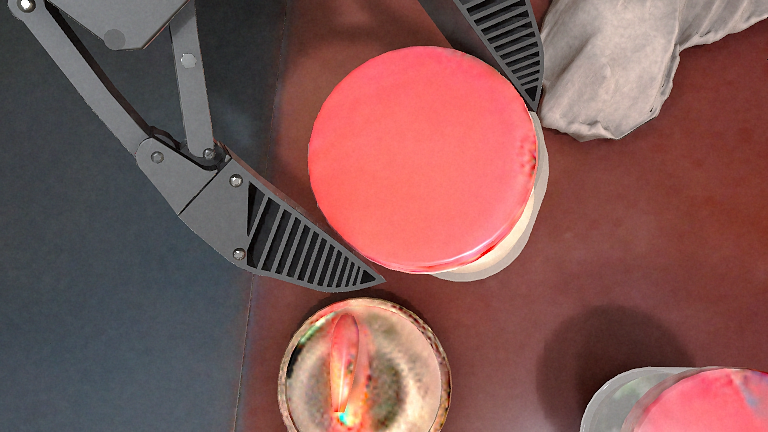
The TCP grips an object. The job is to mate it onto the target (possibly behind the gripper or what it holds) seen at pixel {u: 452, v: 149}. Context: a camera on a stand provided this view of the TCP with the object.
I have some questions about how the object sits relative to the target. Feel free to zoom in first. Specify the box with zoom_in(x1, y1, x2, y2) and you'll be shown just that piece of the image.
zoom_in(290, 0, 660, 370)
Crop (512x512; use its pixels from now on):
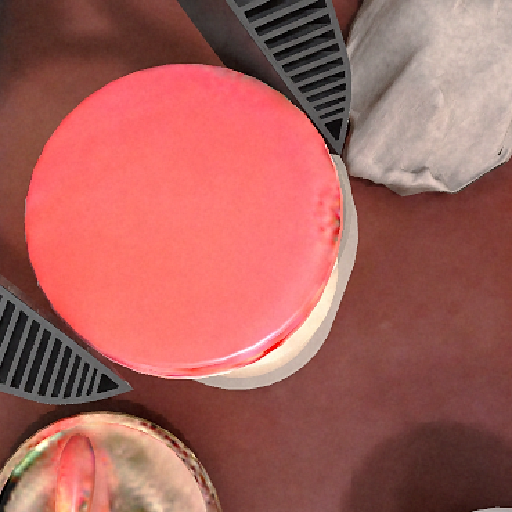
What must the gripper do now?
Shift the object 10.9 mm to the right and 8.4 mm away from the viewer. Then push it straight on.
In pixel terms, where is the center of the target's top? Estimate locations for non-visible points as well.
x=224, y=206
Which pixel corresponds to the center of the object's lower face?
x=184, y=229
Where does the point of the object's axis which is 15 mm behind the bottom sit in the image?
x=179, y=211
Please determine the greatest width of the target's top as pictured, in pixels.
252 px
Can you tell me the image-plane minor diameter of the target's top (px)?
236 px
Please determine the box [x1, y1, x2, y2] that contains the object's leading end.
[38, 88, 337, 378]
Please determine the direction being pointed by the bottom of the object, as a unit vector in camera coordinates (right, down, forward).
[0.13, 0.19, 0.97]
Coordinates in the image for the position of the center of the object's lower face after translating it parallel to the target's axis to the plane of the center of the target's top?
x=190, y=246
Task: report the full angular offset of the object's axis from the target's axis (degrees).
1°
